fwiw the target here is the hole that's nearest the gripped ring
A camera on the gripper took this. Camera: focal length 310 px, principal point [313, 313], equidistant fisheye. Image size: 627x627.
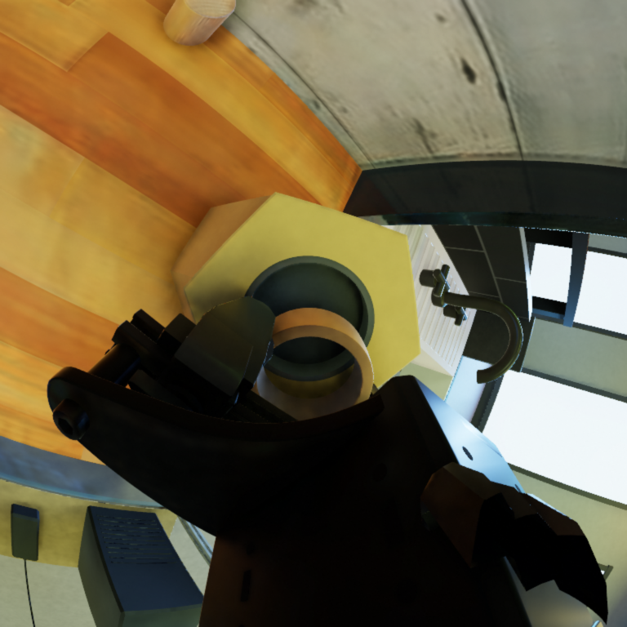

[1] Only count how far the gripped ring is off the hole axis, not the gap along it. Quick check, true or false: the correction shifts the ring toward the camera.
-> True
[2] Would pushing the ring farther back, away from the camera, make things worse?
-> Yes
